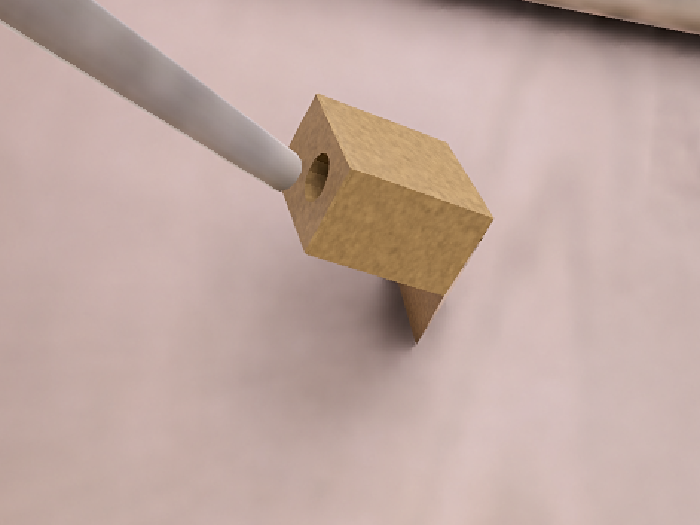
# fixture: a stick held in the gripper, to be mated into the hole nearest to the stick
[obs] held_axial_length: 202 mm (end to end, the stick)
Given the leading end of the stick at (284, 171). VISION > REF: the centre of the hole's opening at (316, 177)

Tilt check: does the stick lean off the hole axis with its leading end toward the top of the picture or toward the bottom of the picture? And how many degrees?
Down, 11 deg

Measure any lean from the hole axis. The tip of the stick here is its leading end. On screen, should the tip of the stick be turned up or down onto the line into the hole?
up

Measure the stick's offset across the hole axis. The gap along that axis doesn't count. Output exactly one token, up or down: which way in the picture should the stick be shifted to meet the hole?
up

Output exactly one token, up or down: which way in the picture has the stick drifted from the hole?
down

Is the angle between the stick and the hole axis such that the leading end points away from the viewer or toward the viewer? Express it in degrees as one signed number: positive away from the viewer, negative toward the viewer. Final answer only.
23
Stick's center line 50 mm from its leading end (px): (82, 35)
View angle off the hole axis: 67 deg
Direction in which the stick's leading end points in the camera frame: [0.55, 0.29, 0.78]
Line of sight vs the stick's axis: 46 deg
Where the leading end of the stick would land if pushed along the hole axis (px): (316, 182)
